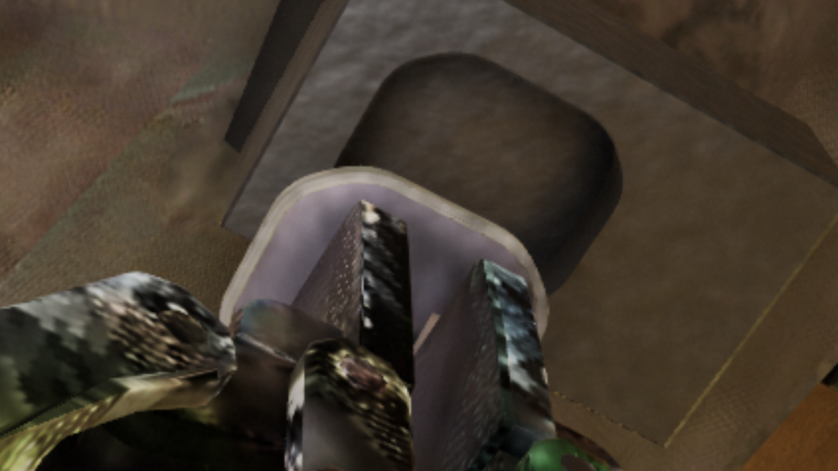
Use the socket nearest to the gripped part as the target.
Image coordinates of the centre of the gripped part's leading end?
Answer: (383,311)

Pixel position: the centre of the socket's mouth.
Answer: (477,185)

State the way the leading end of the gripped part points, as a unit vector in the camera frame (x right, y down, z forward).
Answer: [-0.11, -0.33, 0.94]

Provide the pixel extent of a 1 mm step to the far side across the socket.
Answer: 5.9

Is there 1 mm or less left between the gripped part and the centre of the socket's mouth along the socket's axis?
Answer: no

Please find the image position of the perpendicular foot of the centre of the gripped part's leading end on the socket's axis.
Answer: (489,296)

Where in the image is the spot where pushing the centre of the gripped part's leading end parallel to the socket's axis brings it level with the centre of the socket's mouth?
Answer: (387,197)

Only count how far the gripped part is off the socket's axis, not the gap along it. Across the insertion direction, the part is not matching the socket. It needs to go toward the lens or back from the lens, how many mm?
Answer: Toward the lens, 1 mm.

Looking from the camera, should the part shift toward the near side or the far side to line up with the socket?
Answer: Near side

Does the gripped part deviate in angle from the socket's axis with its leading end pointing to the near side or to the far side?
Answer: far side

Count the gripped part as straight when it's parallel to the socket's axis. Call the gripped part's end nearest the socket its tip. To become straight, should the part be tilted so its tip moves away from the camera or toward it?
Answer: It should be tilted so its tip moves toward the camera.

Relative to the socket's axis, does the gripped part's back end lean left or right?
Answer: right

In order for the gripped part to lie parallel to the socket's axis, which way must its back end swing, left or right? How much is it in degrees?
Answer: left, 6°
